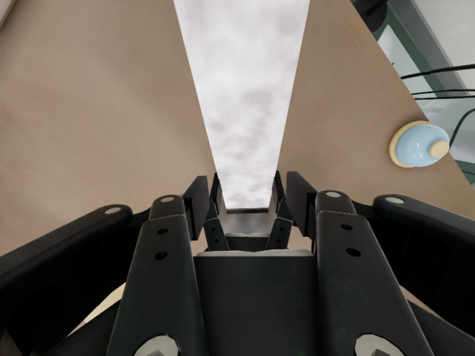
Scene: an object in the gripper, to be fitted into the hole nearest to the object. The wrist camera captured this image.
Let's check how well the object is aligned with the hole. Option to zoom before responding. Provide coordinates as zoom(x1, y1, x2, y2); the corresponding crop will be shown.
zoom(120, 50, 330, 260)
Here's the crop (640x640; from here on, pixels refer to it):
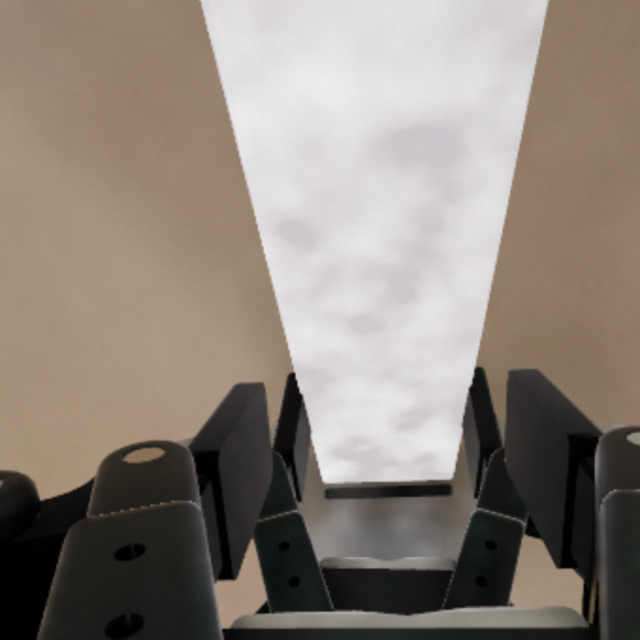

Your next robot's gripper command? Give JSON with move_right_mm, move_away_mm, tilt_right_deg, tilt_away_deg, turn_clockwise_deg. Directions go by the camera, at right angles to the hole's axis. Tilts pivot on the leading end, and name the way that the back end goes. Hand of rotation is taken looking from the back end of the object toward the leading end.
{"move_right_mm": 0.1, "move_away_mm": -0.1, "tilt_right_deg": 0, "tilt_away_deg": 24, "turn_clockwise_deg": 0}

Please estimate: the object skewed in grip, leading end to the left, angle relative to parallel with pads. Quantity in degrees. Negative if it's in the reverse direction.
0.0
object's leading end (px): (387, 475)
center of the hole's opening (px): (388, 491)
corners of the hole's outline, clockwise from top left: (324, 488), (452, 484), (454, 495), (323, 499)
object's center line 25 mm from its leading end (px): (386, 446)
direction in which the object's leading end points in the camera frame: [0.05, 0.55, 0.83]
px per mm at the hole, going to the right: 2.5
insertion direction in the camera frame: [0.05, 0.84, 0.54]
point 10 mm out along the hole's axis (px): (387, 473)
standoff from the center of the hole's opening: 8.5 mm
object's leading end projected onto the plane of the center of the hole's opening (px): (387, 491)
